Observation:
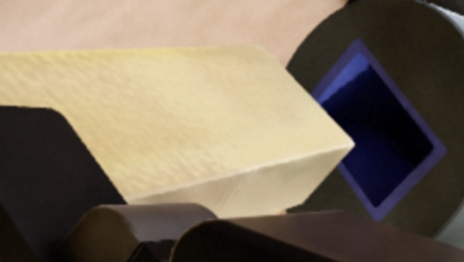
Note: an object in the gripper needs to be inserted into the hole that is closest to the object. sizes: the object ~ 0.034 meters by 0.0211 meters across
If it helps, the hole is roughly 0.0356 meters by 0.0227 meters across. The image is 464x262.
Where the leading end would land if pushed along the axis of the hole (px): [353, 137]
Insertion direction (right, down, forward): [0.69, 0.03, 0.72]
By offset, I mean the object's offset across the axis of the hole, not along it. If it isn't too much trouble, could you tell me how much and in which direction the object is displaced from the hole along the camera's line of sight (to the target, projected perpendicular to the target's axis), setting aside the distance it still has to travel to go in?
4 mm away from the camera
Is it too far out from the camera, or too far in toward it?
Too far out from the camera, 4 mm.
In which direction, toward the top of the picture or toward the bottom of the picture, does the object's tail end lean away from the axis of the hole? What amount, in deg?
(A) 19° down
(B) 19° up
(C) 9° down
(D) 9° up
C
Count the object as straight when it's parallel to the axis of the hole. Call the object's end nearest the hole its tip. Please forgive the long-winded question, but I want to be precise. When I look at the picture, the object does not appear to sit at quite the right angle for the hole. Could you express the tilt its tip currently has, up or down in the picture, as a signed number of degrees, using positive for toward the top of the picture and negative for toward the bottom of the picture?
+9°
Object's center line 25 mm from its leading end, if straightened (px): [208, 111]
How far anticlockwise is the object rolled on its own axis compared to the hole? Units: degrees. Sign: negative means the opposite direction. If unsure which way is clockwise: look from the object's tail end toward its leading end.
0
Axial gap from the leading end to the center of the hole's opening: 29 mm
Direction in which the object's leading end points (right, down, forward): [0.53, -0.18, 0.83]
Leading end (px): [281, 124]
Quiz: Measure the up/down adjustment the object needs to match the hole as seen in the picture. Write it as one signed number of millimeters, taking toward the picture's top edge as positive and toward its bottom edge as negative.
+3 mm
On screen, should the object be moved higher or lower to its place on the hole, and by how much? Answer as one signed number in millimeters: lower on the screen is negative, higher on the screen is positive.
+3 mm
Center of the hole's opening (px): [367, 129]
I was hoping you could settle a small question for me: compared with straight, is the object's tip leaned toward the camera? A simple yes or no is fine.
No
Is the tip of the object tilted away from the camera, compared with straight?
Yes
